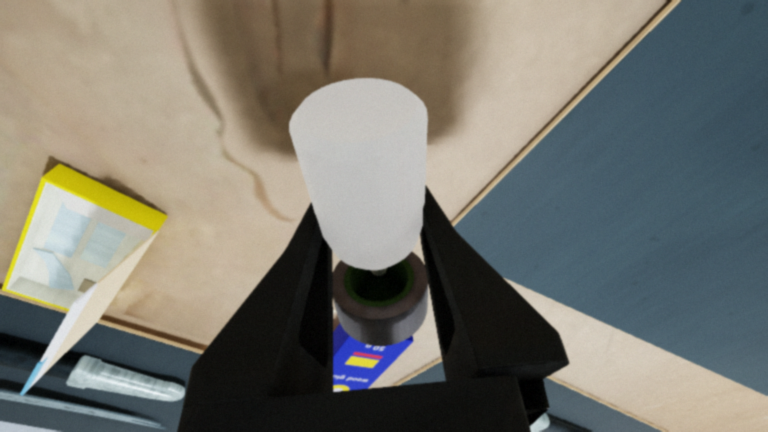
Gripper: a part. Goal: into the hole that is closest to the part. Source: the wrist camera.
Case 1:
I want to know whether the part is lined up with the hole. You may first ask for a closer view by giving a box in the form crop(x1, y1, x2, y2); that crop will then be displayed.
crop(240, 40, 550, 350)
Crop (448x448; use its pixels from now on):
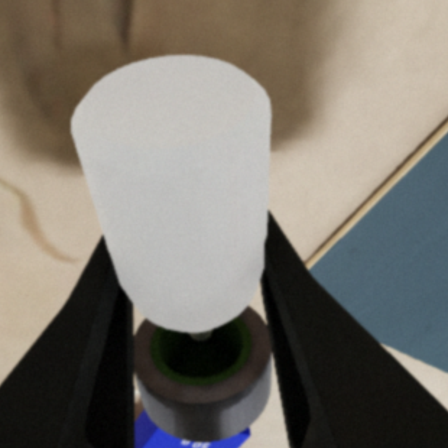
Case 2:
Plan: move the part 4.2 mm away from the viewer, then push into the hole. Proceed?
No. That move goes the wrong way. Tilt the part's tail end 7° away from the viewer, pivoting on its leading end. Move the part 4.2 mm toward the viewer. Then push it straight in.
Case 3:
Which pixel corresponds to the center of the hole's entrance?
(200, 342)
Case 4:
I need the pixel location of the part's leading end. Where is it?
(200, 331)
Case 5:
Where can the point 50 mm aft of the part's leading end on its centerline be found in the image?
(185, 216)
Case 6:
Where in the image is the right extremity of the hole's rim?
(242, 337)
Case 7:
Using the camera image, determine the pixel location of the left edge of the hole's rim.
(158, 347)
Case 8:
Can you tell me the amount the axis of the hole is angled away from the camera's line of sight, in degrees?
40°
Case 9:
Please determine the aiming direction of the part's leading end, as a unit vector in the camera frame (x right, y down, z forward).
[0.06, 0.67, 0.74]
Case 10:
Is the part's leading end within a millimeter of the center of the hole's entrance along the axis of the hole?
yes
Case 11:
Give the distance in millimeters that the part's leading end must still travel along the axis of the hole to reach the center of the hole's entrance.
0.5 mm
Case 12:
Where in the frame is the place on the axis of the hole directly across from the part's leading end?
(200, 341)
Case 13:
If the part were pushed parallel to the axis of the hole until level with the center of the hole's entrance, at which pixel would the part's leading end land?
(200, 332)
